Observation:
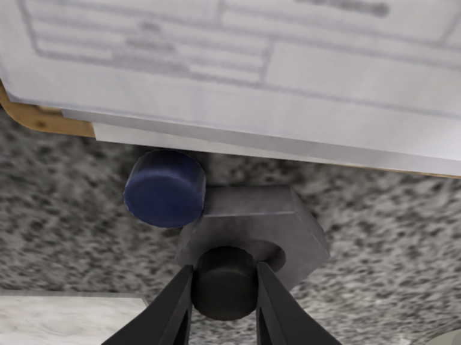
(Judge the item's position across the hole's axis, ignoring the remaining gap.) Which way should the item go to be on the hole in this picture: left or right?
right

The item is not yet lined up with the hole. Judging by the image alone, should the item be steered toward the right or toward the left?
Toward the right

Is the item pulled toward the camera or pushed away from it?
pushed

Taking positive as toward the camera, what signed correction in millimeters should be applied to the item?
+1.4 mm

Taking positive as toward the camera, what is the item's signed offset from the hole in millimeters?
-1.4 mm

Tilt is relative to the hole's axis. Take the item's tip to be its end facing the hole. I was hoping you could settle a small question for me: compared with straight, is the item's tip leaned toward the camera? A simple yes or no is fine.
No

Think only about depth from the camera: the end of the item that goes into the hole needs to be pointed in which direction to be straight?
Toward the camera

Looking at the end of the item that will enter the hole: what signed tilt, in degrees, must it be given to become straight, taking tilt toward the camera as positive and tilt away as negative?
16°
